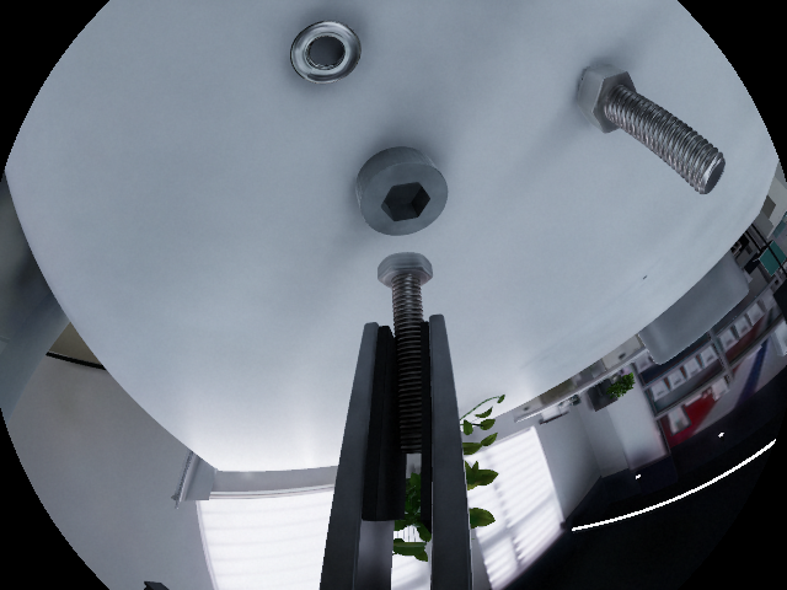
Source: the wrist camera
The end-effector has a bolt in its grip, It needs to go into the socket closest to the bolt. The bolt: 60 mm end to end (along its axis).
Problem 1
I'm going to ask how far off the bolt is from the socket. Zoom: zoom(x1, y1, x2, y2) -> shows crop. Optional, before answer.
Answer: zoom(280, 130, 620, 470)
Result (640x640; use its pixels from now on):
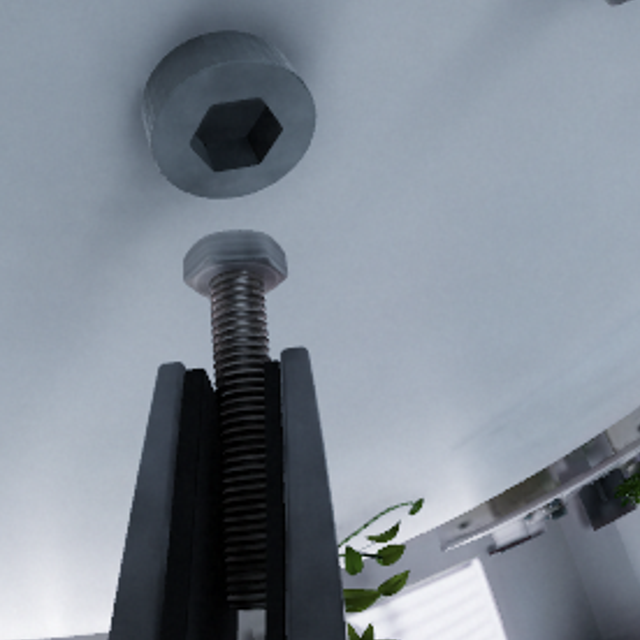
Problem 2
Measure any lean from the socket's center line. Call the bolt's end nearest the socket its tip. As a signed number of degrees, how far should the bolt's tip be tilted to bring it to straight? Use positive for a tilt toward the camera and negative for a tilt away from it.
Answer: -8.7°
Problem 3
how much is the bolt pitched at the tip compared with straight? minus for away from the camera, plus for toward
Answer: +8.7°
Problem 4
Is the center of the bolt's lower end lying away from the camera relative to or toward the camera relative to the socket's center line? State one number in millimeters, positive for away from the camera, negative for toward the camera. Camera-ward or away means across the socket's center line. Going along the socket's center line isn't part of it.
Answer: 7
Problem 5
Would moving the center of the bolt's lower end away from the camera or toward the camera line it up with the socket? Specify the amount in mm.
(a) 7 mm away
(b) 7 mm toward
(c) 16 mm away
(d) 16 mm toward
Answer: b
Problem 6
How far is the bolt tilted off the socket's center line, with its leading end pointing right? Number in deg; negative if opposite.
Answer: 13.6
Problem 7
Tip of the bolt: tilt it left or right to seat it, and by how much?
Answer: Left by 13.6°
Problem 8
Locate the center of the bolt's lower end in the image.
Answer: (234, 253)
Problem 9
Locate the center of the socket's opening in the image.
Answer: (236, 136)
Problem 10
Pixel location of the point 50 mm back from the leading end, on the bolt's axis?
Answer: (253, 543)
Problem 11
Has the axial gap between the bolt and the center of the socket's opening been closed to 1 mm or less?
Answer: No
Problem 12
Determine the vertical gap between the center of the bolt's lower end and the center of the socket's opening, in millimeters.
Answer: 22 mm
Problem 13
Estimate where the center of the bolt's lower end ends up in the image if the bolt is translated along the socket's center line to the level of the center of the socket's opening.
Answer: (206, 175)
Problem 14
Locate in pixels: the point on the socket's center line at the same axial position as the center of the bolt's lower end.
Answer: (271, 211)
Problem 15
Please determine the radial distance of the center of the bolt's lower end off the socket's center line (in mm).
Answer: 11 mm
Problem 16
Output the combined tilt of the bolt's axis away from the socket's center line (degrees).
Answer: 16.1°
